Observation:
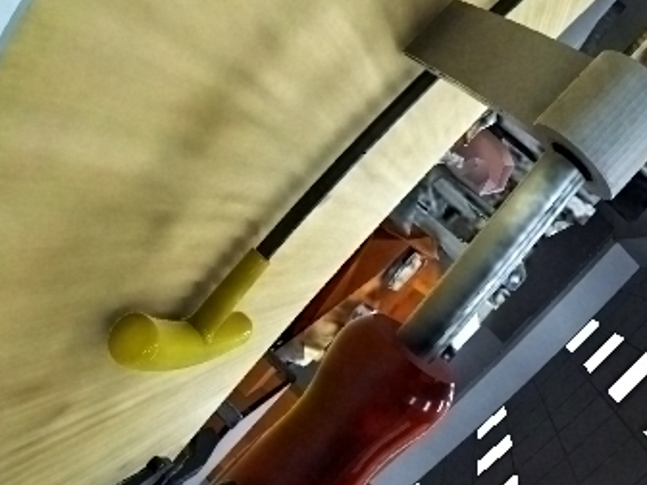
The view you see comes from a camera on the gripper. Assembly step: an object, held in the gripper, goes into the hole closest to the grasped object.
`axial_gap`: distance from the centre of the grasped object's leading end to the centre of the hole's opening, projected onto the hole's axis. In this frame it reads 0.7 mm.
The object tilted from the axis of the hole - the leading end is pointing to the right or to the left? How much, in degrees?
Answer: 4° left

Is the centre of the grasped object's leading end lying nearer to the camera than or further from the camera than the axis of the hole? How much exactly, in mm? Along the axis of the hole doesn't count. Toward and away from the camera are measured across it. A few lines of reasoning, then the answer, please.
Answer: Leading end at [566, 165], hole at [572, 161]
Gap along the axis ≈ 0.7 mm
Pushed straight in, it lands at [568, 162]
Its miss has a component of 3.2 px further from the camera
Scale that way ≈ 1.18 px/mm
Offset = 3.2 / 1.18 = 2.7 mm
=> 2.7 mm further
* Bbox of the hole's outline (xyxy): [551, 142, 592, 181]
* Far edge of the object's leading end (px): [562, 168]
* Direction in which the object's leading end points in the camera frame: [0.61, -0.74, -0.30]
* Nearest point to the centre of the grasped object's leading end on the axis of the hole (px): [569, 164]
